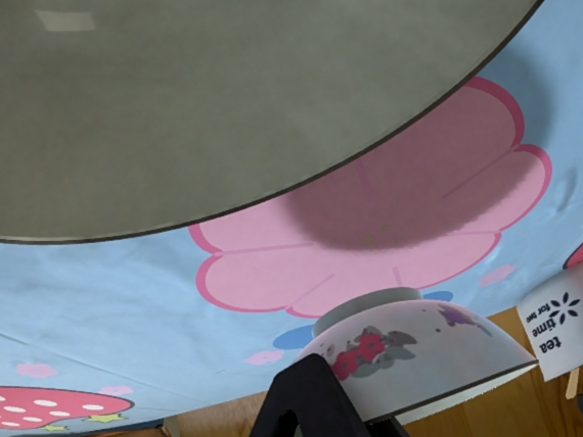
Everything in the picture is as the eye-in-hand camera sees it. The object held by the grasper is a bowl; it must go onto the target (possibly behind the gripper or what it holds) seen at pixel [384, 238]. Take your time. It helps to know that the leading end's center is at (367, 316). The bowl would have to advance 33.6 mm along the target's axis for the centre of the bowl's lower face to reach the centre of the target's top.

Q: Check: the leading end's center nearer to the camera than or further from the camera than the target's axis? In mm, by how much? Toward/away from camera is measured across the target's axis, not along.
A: Nearer, 13 mm
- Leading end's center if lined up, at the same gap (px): (413, 312)
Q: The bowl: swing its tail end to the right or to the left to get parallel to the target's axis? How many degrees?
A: Left, 1°
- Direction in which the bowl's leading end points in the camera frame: [-0.28, -0.87, 0.42]
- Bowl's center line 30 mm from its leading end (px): (397, 400)
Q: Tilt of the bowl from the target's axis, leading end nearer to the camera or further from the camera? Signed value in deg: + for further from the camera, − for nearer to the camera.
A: 0
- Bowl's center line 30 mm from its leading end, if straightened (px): (394, 400)
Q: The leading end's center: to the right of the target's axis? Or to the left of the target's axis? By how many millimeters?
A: Left, 16 mm
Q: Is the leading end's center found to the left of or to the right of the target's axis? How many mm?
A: Left, 16 mm
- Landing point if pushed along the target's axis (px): (340, 236)
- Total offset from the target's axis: 21 mm
